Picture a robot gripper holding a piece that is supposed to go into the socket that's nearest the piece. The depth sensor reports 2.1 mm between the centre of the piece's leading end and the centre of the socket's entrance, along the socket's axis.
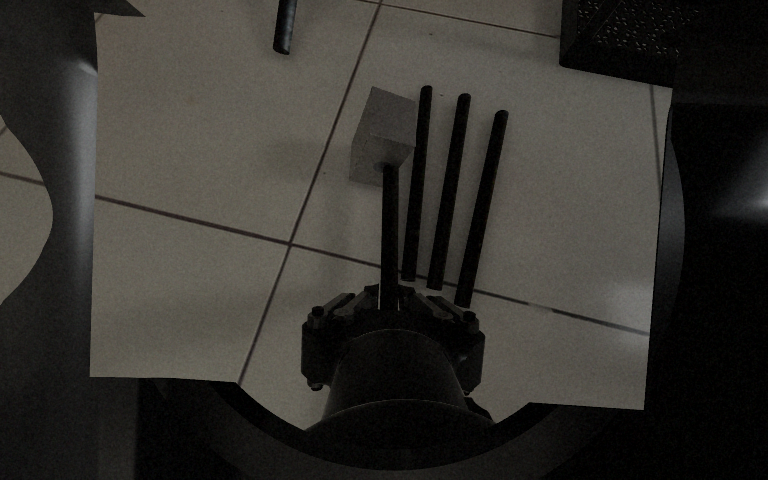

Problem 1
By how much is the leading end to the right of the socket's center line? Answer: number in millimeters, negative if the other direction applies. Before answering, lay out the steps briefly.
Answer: Leading end at (391, 168), socket at (382, 167)
Gap along the axis ≈ 2.1 mm
Pushed straight in, it lands at (391, 167)
Its miss has a component of 8.2 px to the right
Scale that way ≈ 0.88 px/mm
Offset = 8.2 / 0.88 = 9.3 mm
So: 9.3
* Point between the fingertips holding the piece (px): (388, 286)
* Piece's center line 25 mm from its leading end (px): (390, 188)
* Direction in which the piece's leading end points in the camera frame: [0.02, -0.96, 0.27]
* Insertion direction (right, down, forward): [0.03, -0.96, 0.28]
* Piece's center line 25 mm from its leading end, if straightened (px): (390, 188)
